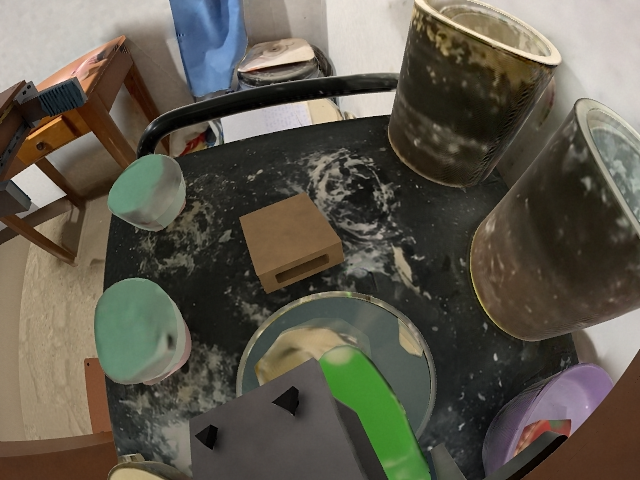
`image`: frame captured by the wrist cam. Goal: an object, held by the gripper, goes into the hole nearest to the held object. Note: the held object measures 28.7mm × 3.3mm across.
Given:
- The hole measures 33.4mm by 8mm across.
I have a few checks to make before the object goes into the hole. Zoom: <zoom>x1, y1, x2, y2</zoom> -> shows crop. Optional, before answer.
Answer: <zoom>170, 160, 490, 480</zoom>
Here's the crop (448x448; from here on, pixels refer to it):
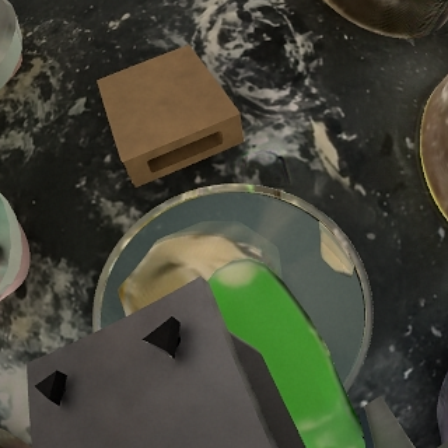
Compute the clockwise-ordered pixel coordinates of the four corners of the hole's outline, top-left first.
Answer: x=145, y=161, x=221, y=130, x=224, y=143, x=151, y=173
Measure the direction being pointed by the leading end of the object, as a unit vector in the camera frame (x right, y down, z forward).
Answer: [-0.42, -0.67, 0.61]
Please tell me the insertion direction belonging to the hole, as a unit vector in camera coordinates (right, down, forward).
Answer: [-0.38, -0.58, 0.73]
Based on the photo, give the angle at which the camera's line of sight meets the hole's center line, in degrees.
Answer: 46.8 deg
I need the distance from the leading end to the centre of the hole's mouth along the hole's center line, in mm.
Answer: 53.6 mm
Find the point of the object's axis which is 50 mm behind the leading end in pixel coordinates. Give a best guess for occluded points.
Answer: x=302, y=395
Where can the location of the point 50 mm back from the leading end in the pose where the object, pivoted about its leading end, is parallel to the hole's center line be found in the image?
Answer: x=299, y=397
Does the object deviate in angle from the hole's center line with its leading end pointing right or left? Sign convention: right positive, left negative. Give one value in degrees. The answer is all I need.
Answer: -0.9
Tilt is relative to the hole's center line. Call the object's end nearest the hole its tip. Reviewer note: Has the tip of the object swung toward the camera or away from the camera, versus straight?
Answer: The tip has swung 8.9° toward the camera.
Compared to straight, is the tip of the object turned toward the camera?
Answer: Yes
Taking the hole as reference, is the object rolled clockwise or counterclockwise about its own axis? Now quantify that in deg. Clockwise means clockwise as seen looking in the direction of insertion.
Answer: Clockwise, 3.4 deg
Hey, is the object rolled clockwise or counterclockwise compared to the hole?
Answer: Clockwise
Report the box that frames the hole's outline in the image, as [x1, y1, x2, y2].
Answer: [145, 130, 224, 173]
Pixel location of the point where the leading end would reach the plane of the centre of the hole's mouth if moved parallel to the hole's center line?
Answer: x=175, y=157
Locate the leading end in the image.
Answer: x=228, y=263
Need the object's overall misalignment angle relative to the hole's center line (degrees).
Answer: 8.9 deg
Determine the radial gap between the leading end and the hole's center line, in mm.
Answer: 4.8 mm
